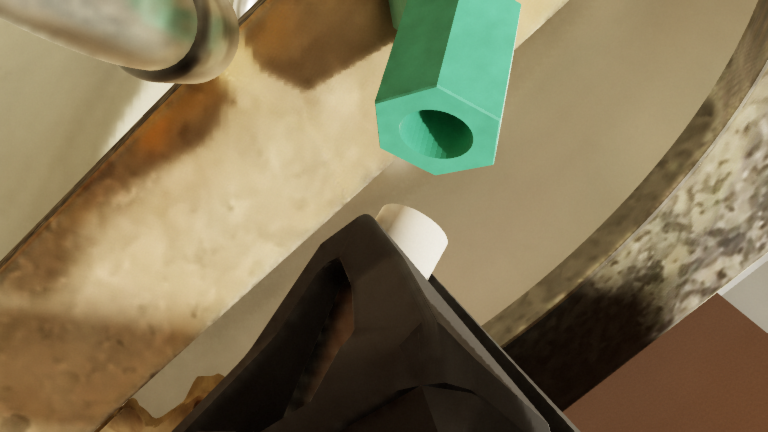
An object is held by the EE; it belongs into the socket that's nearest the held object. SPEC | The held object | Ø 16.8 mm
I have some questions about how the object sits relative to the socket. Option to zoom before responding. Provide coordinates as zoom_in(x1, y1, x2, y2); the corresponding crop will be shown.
zoom_in(220, 0, 590, 370)
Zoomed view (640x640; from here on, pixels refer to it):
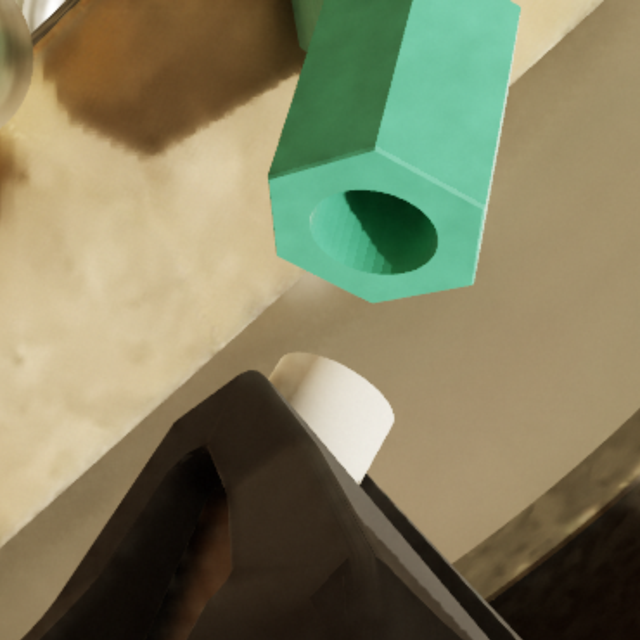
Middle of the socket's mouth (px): [373, 234]
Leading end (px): [335, 392]
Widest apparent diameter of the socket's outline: 130 px
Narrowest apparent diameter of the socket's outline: 81 px
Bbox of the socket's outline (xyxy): [309, 189, 437, 274]
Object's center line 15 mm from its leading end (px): [280, 487]
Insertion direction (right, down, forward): [0.23, -0.84, 0.50]
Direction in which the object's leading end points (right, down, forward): [0.48, -0.78, 0.40]
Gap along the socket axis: 27.0 mm
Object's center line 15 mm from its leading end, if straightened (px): [310, 495]
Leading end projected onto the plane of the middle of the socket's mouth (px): [374, 233]
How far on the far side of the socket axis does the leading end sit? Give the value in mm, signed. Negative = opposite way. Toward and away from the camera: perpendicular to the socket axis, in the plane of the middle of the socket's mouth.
-0.2
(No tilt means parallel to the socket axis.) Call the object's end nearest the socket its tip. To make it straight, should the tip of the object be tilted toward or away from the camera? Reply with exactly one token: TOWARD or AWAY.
AWAY
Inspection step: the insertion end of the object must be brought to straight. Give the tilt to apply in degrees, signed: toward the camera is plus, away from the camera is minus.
-5°
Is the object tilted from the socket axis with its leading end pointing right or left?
Right
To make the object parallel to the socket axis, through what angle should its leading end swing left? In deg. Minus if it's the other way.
15
